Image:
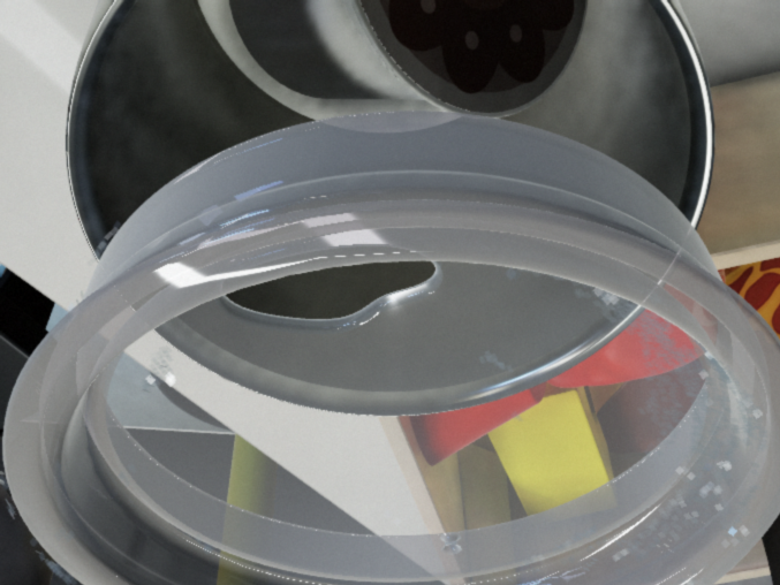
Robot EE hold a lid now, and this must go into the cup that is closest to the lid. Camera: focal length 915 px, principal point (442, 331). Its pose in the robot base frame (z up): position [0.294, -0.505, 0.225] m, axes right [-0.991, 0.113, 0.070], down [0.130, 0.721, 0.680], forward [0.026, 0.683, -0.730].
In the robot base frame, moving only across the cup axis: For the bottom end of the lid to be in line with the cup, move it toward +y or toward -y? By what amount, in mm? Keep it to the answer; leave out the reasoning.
-y, 9.0 mm

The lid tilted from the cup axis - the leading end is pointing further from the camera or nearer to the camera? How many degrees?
Nearer, 4 degrees

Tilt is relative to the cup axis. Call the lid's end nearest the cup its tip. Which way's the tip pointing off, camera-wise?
Toward the camera.

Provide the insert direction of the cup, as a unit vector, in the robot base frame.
[0.00, 0.00, -1.00]

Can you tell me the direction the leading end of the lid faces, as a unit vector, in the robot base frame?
[-0.03, -0.07, -1.00]

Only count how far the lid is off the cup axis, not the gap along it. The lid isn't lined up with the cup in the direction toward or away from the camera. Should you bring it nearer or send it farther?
Nearer

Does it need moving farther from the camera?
No.

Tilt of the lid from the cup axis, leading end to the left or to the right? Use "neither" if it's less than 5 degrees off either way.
neither

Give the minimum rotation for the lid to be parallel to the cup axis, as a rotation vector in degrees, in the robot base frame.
[4, -2, 0]

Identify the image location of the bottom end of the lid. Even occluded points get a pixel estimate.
(405, 374)

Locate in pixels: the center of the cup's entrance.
(398, 204)

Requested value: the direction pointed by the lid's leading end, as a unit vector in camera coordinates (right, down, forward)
[-0.05, -0.73, 0.68]

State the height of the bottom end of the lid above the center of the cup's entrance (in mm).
20.5 mm

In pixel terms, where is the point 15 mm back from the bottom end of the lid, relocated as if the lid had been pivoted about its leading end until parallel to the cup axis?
(411, 479)

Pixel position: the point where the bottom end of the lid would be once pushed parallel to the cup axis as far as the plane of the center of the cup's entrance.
(399, 262)
